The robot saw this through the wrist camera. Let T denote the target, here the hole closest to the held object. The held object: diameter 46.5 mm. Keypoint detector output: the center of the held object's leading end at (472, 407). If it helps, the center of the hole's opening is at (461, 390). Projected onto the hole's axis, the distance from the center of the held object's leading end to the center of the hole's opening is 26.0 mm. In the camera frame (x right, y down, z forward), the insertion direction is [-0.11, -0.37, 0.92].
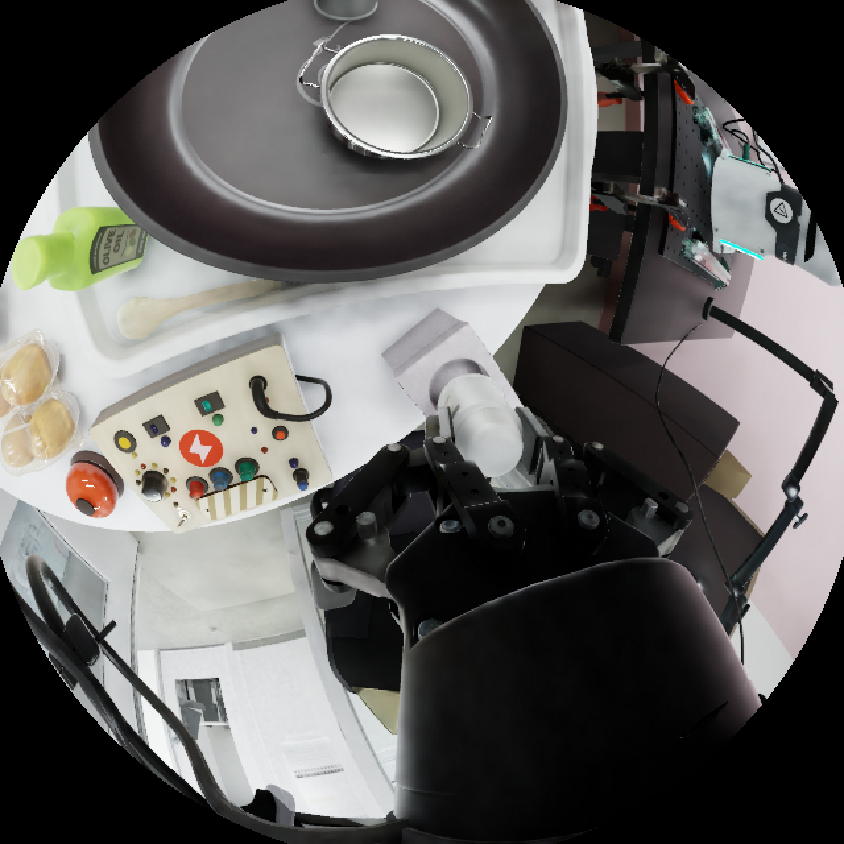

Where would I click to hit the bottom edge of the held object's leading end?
(470, 439)
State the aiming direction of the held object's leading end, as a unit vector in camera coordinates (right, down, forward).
[0.00, -0.34, 0.94]
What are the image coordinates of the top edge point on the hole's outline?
(462, 358)
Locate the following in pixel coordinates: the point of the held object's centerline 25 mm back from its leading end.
(478, 419)
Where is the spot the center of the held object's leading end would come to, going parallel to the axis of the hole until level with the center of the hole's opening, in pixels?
(462, 396)
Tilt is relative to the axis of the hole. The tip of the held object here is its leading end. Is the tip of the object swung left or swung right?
It's swung right.
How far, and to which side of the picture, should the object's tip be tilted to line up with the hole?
6° to the left
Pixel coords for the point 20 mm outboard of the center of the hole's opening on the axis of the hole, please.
(467, 398)
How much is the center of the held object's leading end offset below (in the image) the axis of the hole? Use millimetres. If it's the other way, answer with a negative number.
+5
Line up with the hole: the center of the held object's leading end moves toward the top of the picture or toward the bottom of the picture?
up
